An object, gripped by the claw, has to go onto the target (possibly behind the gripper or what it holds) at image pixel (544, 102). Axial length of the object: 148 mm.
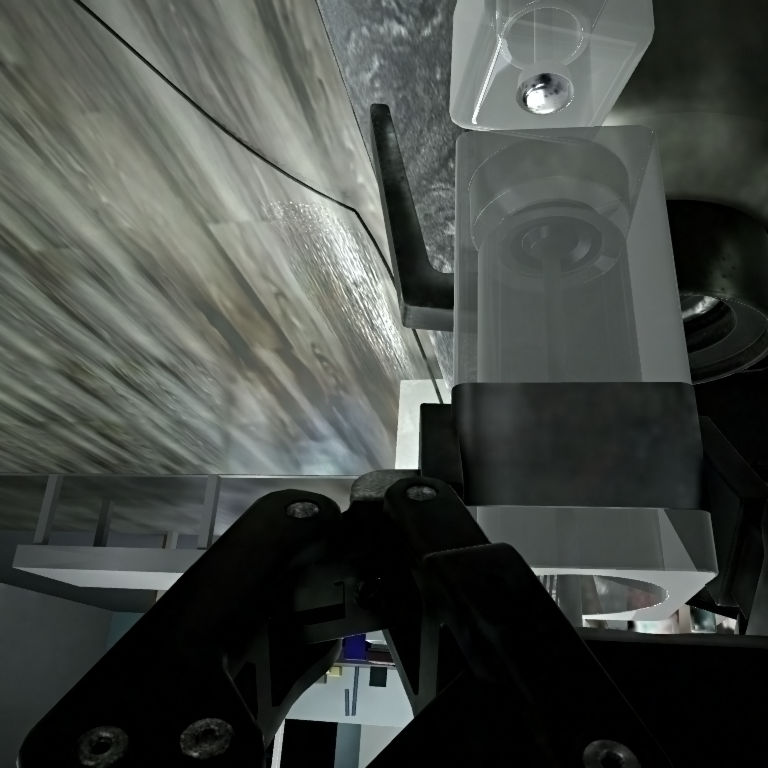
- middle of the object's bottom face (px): [547, 192]
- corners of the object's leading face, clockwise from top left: [455, 129], [658, 121], [624, 245], [459, 248]
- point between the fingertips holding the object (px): [557, 443]
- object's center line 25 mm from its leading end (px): [551, 271]
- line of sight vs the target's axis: 48 degrees
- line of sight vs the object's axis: 50 degrees
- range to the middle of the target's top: 24.1 cm
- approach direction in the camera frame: [0.07, -0.92, 0.39]
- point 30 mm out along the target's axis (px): [546, 189]
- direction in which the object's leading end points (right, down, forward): [0.05, -0.89, 0.45]
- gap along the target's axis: 34 mm
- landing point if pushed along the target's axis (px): [545, 91]
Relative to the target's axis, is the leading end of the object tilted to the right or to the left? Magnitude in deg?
2 degrees left
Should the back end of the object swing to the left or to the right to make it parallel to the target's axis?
left
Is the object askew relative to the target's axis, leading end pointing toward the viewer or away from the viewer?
away
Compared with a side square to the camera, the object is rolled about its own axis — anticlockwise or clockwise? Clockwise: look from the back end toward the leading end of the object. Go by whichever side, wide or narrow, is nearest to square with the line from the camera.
clockwise
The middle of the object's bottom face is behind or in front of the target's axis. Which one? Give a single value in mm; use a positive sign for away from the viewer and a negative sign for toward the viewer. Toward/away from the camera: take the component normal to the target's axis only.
-4
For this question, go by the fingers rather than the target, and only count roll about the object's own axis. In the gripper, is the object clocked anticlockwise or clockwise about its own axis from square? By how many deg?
5 degrees anticlockwise
